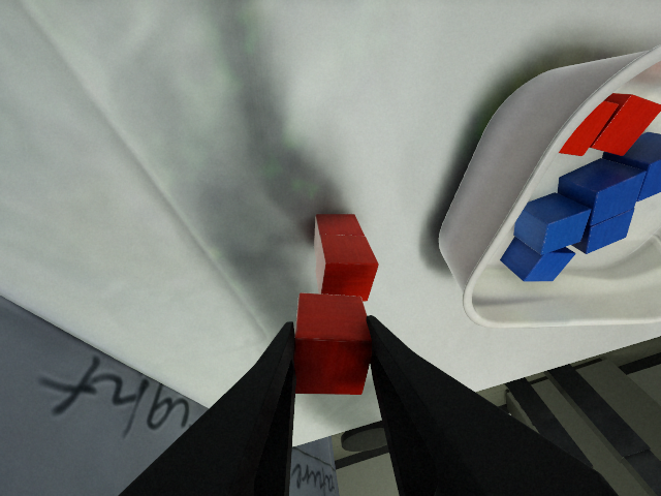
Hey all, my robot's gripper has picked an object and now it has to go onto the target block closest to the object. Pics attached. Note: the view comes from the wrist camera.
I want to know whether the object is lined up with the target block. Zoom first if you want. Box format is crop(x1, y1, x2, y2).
crop(240, 250, 410, 420)
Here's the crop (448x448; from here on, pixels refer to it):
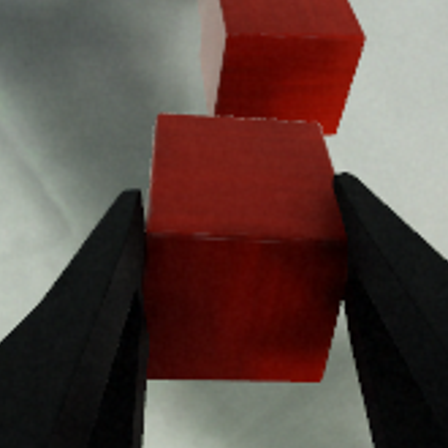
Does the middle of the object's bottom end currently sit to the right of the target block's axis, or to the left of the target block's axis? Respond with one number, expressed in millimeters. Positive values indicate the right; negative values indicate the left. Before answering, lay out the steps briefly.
Leading end at [230, 182], target block at [286, 90]
Gap along the axis ≈ 22.8 mm
Pushed straight on, it lands at [217, 100]
Its miss has a component of 69.9 px to the left
Scale that way ≈ 4.4 px/mm
Offset = 69.9 / 4.4 = 15.9 mm
=> -15.9
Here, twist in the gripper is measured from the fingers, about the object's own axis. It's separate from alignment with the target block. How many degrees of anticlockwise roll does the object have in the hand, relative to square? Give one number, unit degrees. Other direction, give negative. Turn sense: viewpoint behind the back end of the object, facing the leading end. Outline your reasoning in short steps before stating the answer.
Across its leading end, its midline runs from [150, 178] to [308, 186]
Square in the fingers, that would run from [150, 188] to [309, 175]
So it's rolled about 9° clockwise
=> -9
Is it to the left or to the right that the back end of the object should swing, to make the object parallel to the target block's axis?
Right
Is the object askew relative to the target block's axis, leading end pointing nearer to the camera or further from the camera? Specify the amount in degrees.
Further, 12°
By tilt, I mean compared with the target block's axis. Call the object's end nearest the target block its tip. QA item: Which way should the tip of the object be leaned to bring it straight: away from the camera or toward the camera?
The tip should be leaned 12° toward the camera.
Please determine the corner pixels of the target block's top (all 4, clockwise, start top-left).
[227, 34], [369, 37], [337, 138], [210, 139]
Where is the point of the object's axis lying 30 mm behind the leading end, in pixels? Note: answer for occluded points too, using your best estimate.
[241, 309]
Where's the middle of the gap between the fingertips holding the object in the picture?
[239, 209]
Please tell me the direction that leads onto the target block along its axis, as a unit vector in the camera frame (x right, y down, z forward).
[-0.14, -0.58, 0.80]
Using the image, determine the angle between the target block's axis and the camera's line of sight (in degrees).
45°
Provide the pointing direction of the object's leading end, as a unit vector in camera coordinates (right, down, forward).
[-0.07, -0.41, 0.91]
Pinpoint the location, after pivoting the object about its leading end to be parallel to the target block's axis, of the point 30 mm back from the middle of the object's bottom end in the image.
[254, 332]
